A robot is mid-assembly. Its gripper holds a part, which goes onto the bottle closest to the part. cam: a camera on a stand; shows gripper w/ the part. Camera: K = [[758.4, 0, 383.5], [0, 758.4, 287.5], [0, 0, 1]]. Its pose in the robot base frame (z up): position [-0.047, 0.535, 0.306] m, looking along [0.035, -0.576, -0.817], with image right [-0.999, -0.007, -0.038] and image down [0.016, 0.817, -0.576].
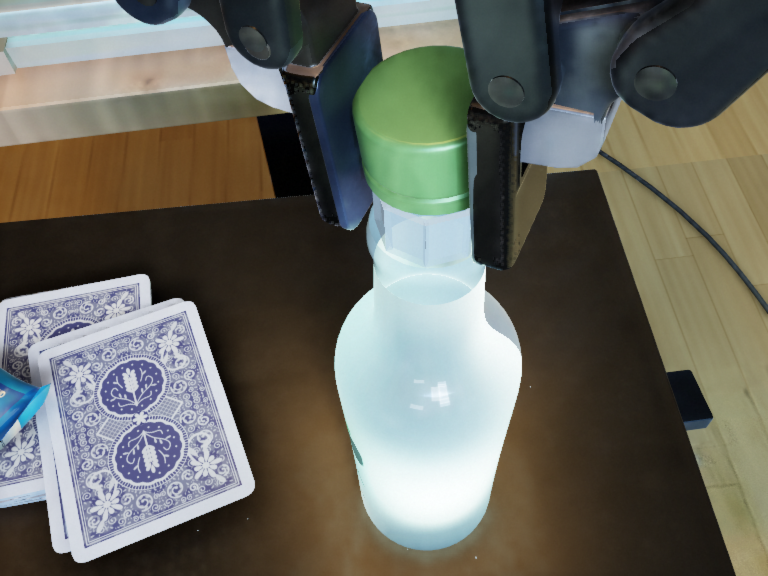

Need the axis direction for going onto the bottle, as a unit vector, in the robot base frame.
[0.00, 0.00, -1.00]

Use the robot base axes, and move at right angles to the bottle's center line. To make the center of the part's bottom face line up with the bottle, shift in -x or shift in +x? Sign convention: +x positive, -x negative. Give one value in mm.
1.1

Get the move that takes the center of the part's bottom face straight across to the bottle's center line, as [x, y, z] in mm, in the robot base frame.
[1.1, 3.1, 0.0]

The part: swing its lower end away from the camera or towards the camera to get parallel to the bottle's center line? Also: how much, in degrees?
0°

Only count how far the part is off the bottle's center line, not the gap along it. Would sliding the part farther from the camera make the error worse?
Yes

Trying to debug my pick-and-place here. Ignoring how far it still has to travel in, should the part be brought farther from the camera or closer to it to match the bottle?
Closer

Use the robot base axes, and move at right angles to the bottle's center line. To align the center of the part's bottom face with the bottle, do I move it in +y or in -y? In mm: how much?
+y, 3.1 mm

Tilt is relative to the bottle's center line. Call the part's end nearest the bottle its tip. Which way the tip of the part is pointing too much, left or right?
It points too much to the right.

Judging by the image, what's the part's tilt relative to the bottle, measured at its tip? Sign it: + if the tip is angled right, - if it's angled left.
5°

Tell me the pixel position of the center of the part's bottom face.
(436, 160)

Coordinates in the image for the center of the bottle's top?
(431, 179)

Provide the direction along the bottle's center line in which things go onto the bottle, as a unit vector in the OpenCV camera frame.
[0.04, 0.58, 0.82]

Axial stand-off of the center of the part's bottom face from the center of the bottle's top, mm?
1.9 mm

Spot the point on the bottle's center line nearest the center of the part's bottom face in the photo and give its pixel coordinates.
(431, 172)

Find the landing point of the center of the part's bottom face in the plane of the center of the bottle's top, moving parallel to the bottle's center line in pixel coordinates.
(436, 167)
